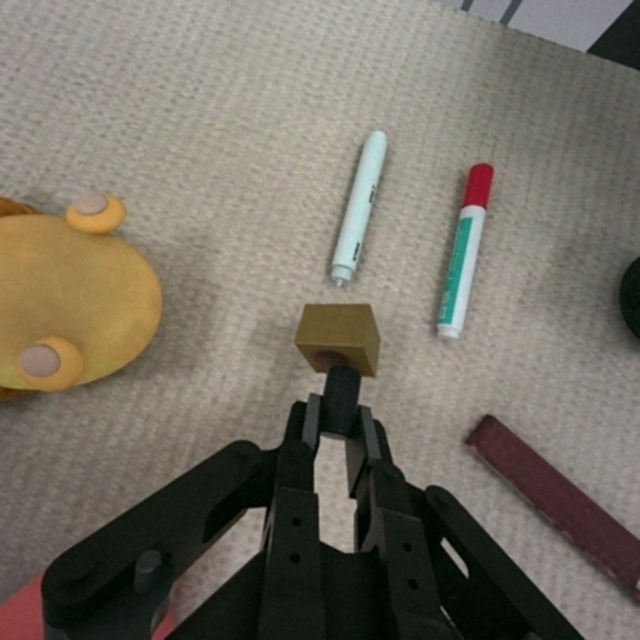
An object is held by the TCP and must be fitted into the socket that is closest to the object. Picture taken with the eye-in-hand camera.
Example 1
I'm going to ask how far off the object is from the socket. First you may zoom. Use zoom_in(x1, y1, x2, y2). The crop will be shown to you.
zoom_in(290, 330, 420, 460)
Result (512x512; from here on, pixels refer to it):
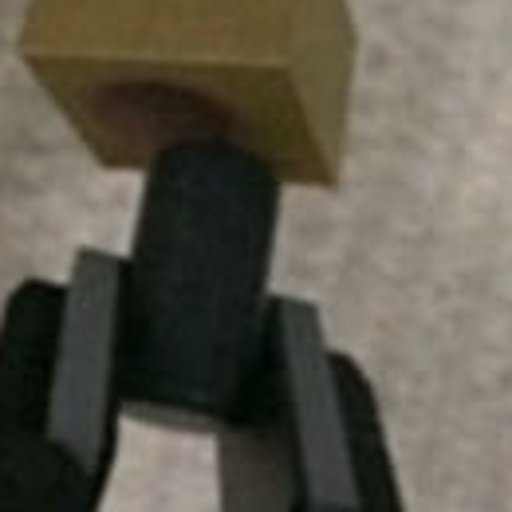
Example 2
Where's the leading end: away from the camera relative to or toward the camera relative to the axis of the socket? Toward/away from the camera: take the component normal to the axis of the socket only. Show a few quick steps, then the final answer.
Leading end at (216, 166), socket at (164, 115)
Gap along the axis ≈ 3.3 mm
Pushed straight in, it lands at (220, 142)
Its miss has a component of 14.9 px away from the camera
Scale that way ≈ 3.12 px/mm
Offset = 14.9 / 3.12 = 4.8 mm
Final answer: Away
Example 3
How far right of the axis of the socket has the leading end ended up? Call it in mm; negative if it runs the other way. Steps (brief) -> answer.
Leading end at (216, 166), socket at (164, 115)
Gap along the axis ≈ 3.3 mm
Pushed straight in, it lands at (220, 142)
Its miss has a component of 60.2 px right
Scale that way ≈ 7.83 px/mm
Offset = 60.2 / 7.83 = 7.7 mm
Final answer: 7.7
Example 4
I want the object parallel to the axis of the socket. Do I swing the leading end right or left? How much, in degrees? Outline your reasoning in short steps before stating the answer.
Leading end at (216, 166)
30 mm back along its center line: (174, 405)
If it were straight, that would be at (171, 403)
The difference has a component of 3.4 px right
At about 8.65 px/mm, that's 3.4 / 8.65 = 0.4 mm
Its tail end leans asin(0.4 / 30) = 1° that way, so its leading end points left
Final answer: Right, 1 degree
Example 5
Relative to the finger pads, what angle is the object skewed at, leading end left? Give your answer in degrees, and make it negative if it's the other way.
0
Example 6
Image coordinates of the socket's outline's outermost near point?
(169, 84)
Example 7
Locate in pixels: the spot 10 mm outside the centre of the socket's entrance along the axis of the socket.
(148, 188)
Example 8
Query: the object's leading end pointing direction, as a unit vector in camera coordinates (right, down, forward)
[0.20, -0.85, 0.50]
